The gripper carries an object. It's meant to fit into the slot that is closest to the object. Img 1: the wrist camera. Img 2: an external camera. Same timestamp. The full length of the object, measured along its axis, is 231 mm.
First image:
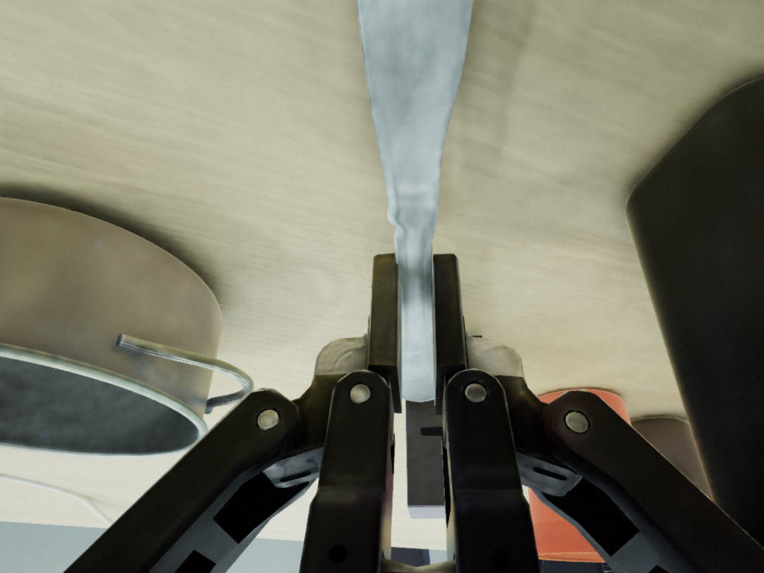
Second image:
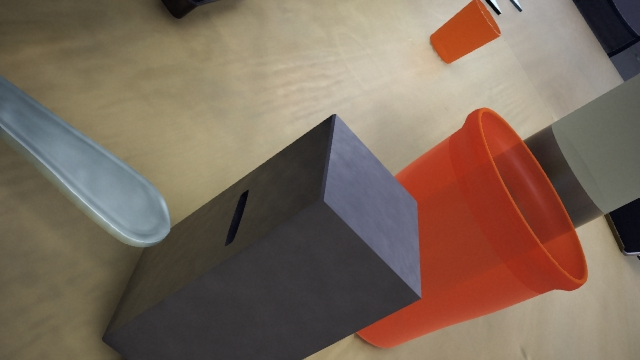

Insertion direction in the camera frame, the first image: [0.09, 0.54, 0.83]
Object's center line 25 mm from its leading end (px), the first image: (419, 372)
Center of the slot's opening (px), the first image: (445, 431)
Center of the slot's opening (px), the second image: (237, 216)
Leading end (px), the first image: (420, 399)
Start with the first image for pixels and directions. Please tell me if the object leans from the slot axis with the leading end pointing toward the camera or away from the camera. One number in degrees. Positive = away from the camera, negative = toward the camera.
-4
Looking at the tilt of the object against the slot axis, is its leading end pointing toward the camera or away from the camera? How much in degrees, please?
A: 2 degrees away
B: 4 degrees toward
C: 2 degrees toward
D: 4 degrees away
B
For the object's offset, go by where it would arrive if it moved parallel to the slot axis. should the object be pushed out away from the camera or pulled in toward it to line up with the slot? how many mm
pulled in toward the camera, 10 mm
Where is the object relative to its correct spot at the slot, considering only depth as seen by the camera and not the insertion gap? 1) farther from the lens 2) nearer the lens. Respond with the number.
1
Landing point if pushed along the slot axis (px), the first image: (420, 407)
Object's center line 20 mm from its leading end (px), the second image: (97, 180)
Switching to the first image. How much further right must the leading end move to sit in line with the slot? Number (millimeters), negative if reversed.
10
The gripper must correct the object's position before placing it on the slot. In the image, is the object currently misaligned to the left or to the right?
To the left
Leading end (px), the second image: (166, 234)
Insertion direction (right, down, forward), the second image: [0.65, 0.66, 0.38]
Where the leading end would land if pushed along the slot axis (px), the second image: (199, 262)
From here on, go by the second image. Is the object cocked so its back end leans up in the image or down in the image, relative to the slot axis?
Down
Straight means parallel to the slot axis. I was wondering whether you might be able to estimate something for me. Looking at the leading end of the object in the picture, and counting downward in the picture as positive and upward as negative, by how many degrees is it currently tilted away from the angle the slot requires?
-3°
